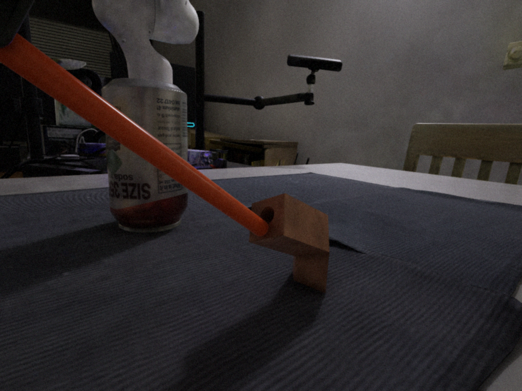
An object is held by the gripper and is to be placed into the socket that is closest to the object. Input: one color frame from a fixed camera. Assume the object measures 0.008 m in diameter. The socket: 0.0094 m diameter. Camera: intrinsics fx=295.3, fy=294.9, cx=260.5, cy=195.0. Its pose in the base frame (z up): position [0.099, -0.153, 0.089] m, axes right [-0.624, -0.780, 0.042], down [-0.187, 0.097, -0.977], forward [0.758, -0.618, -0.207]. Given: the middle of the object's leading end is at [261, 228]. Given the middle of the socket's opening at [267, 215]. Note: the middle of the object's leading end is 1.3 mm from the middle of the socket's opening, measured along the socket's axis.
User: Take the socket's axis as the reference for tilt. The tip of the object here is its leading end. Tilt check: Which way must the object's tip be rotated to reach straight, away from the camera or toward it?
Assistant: The tip must be rotated 5° toward the camera.
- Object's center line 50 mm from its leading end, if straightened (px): [171, 196]
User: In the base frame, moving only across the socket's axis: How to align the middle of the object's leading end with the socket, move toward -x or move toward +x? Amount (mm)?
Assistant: +x, 1.5 mm
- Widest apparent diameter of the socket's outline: 19 px
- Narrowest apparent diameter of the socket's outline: 13 px
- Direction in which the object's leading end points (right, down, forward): [0.56, 0.48, 0.68]
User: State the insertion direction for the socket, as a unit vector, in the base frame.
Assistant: [0.00, -0.91, -0.42]
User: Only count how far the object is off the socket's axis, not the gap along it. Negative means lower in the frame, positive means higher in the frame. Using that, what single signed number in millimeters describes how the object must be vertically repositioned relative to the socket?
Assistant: +7.2 mm
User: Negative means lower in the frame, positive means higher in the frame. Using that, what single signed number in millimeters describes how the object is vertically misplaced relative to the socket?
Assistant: -7.2 mm
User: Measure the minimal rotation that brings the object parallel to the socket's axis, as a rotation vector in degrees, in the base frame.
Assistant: [-11, 2, -4]
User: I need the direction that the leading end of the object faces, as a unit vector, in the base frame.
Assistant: [0.08, -0.81, -0.58]
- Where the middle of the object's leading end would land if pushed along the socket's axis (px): [263, 229]
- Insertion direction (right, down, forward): [0.69, 0.32, 0.65]
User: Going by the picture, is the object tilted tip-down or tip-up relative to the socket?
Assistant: tip-down
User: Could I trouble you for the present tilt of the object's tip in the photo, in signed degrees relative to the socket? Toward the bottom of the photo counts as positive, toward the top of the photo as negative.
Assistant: +11°
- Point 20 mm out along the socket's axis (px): [237, 203]
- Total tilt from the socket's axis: 12 deg
